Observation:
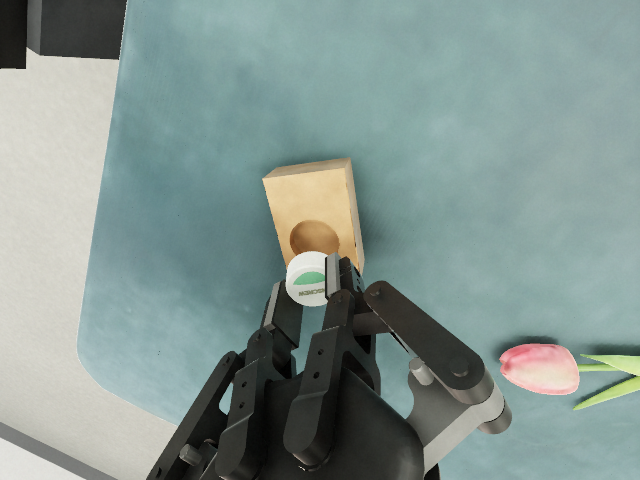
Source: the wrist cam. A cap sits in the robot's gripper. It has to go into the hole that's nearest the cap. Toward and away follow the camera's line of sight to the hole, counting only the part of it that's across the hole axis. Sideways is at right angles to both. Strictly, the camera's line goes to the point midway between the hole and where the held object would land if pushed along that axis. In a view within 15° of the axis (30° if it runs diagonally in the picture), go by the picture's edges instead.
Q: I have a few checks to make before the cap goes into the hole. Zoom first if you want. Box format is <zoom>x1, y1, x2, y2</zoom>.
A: <zoom>260, 190, 400, 330</zoom>
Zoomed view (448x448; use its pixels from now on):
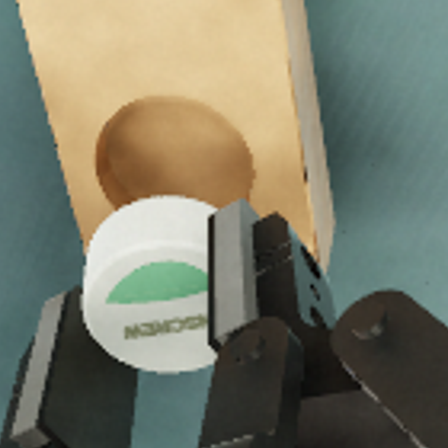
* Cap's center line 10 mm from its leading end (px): (168, 297)
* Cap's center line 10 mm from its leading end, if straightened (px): (157, 294)
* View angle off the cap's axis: 38°
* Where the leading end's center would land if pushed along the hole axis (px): (191, 211)
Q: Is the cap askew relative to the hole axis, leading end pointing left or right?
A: Left
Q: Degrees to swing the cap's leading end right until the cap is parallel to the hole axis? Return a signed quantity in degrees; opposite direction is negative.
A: 13
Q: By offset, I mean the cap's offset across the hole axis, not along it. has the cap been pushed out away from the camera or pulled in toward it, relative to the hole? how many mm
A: pushed out away from the camera, 7.5 mm
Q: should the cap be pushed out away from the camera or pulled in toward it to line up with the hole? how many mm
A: pulled in toward the camera, 7.5 mm
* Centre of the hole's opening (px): (173, 170)
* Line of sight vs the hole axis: 31°
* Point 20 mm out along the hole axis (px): (149, 220)
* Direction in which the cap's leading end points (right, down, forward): [0.00, -0.53, 0.85]
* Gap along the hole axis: 19.9 mm
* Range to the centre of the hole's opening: 20.3 cm
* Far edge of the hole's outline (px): (146, 231)
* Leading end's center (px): (169, 264)
